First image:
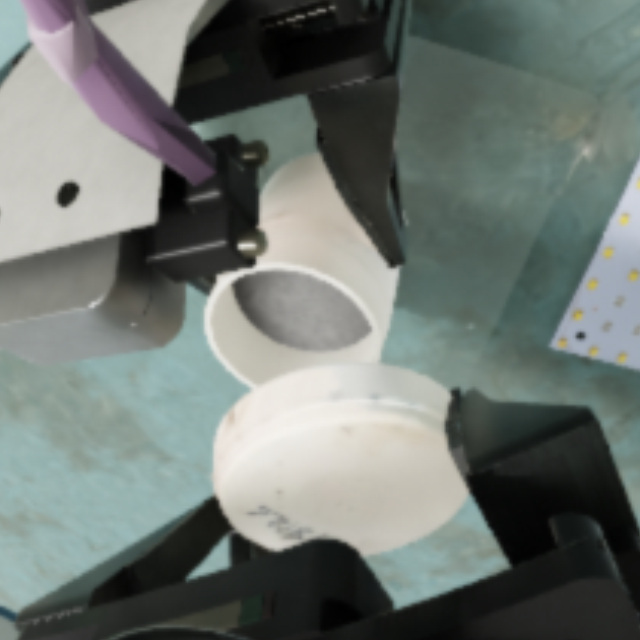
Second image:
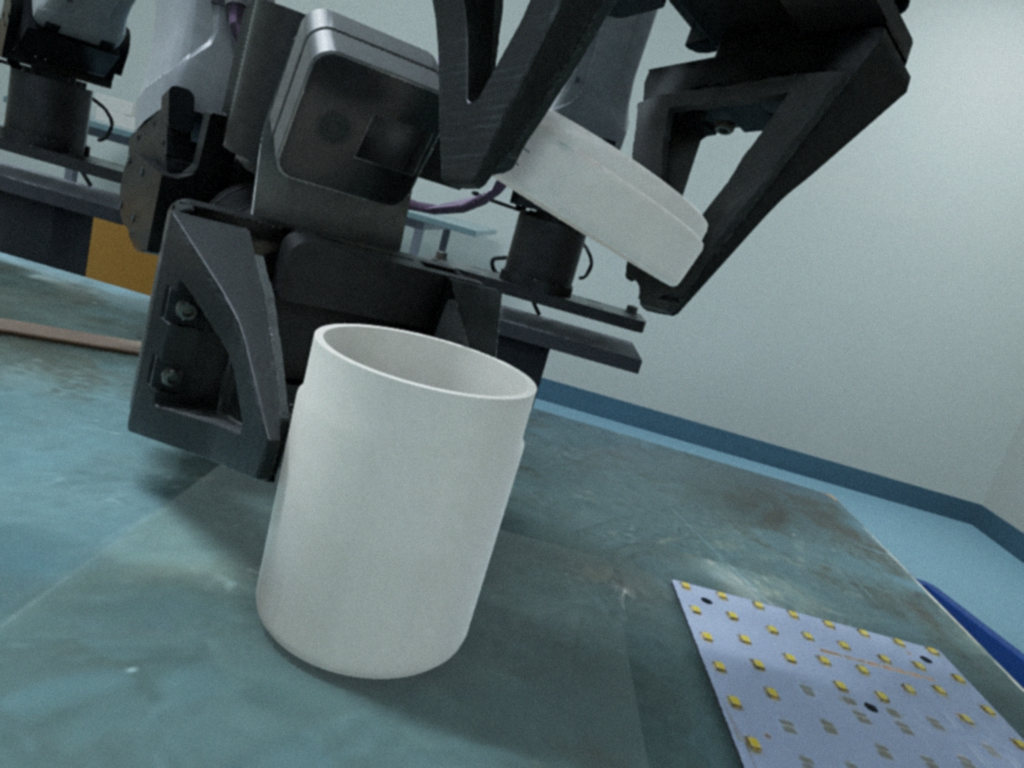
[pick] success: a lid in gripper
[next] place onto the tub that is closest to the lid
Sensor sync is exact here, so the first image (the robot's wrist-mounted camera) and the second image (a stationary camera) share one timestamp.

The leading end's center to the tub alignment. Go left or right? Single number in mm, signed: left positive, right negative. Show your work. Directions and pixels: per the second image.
Leading end at (560, 217), tub at (428, 358)
Gap along the axis ≈ 39.4 mm
Pushed straight on, it lands at (514, 376)
Its miss has a component of 87.9 px right
Scale that way ≈ 4.17 px/mm
Offset = 87.9 / 4.17 = 21.1 mm
So: 21.1

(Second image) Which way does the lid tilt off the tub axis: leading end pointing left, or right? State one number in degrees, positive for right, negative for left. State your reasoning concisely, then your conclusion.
Leading end at (560, 217)
10 mm back along its center line: (583, 178)
If it were straight, that would be at (572, 174)
The difference has a component of 11.7 px right
At about 4.36 px/mm, that's 11.7 / 4.36 = 2.7 mm
Its back end leans asin(2.7 / 10) = 16° that way, so its leading end points left
So: -16

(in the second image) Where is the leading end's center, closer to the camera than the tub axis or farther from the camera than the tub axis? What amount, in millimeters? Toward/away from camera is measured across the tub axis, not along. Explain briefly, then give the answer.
The second image: leading end at (560, 217), tub at (428, 358)
The first image: leading end at (341, 447), tub at (290, 338)
Let g be the gap along the axis, d the offset away from the second image's camera, and s the offset to the right in the second image
s ≈ 21.1 mm
In the second image it looks 39.3 mm out along the axis: 0.97 g + 0.22 d - 0.01 s = 39.3
In the first image it looks 21.6 mm out along the axis: 0.68 g - 0.73 d - 0.08 s = 21.6
Solving: g = 39.6 mm, d = 5.0 mm
So: 5.0 mm farther

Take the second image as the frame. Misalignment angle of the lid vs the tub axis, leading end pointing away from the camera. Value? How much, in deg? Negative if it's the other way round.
0

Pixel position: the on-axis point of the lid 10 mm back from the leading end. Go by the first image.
(345, 479)

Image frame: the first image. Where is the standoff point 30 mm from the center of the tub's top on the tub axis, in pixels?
(265, 412)

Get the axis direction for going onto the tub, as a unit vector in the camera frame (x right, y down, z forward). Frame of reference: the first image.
[0.11, -0.55, 0.83]

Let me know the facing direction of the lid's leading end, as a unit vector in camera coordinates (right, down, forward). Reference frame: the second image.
[-0.52, 0.83, 0.21]

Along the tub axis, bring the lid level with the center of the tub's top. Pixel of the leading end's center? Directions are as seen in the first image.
(364, 343)
